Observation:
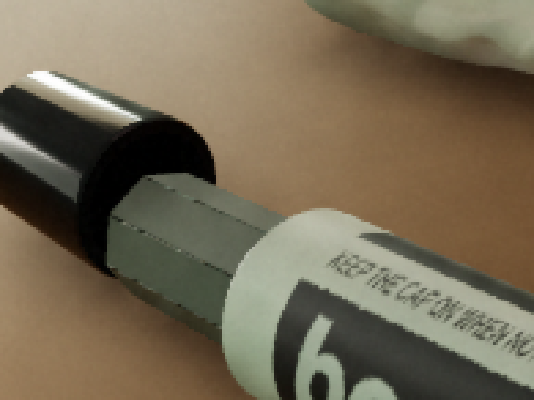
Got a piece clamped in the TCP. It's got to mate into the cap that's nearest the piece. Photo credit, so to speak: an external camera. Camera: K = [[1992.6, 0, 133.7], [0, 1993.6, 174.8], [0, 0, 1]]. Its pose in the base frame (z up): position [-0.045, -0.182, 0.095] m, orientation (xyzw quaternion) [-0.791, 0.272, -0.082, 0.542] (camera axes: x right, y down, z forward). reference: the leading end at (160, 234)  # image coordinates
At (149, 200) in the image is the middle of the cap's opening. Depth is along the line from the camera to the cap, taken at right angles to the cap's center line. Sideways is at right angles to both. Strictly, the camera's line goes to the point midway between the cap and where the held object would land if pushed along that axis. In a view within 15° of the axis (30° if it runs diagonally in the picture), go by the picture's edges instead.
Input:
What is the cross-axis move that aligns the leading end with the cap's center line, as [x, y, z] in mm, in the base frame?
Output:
[1.1, 0.0, 2.4]
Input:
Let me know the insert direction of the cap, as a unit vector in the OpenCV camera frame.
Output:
[-0.52, -0.26, 0.81]
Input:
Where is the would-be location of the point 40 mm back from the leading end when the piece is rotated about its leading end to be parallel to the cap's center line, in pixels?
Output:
(407, 367)
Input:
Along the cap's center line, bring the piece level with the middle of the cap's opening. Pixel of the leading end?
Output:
(143, 225)
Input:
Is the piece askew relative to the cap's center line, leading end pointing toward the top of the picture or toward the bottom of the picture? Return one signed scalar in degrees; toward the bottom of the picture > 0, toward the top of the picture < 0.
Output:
+1
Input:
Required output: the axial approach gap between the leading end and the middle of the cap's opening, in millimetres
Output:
3 mm
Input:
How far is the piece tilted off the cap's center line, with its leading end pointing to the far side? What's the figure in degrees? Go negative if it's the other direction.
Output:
+1
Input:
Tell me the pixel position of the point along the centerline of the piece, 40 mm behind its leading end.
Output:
(405, 355)
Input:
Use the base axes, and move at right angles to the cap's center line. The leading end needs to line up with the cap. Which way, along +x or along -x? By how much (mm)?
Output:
+x, 1 mm
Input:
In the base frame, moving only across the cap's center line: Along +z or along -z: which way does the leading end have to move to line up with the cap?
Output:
+z
